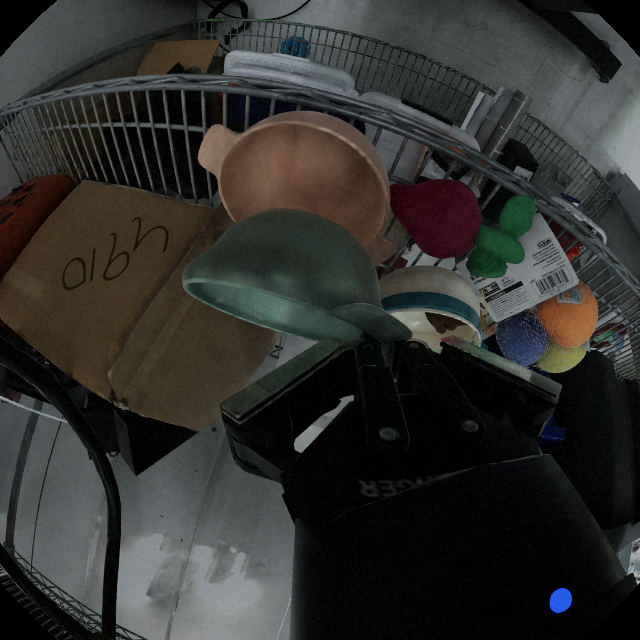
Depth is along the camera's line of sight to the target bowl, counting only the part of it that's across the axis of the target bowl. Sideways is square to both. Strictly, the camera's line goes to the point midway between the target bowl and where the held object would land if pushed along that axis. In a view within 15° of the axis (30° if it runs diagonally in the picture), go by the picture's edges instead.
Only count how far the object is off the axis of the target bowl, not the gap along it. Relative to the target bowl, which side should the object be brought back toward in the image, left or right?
Left
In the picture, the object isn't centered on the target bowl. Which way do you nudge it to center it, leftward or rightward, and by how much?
Leftward, 15.5 mm
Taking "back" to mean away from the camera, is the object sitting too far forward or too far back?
too far back
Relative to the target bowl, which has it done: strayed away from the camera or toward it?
away
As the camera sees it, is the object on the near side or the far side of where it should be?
the far side
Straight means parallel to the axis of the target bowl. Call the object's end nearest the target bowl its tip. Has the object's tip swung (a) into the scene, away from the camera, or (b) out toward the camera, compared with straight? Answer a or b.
b
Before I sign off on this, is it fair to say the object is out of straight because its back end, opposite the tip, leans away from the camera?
Yes
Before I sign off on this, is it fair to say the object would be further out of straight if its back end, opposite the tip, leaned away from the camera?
Yes
